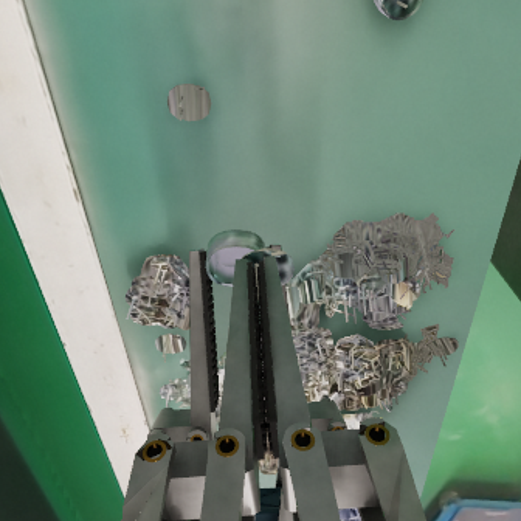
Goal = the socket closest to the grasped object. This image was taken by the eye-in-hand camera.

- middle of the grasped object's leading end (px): (265, 268)
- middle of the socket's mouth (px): (236, 266)
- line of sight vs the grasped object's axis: 35°
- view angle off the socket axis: 36°
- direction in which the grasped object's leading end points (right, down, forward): [-0.02, -0.57, 0.82]
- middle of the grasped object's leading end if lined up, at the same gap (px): (236, 275)
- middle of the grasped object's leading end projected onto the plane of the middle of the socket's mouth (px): (264, 259)

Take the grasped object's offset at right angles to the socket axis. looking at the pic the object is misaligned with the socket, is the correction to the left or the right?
to the left

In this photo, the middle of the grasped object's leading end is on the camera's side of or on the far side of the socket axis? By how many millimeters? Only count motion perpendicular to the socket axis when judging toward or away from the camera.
3 mm to the camera's side

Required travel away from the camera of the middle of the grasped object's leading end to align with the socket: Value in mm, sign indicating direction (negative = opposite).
3
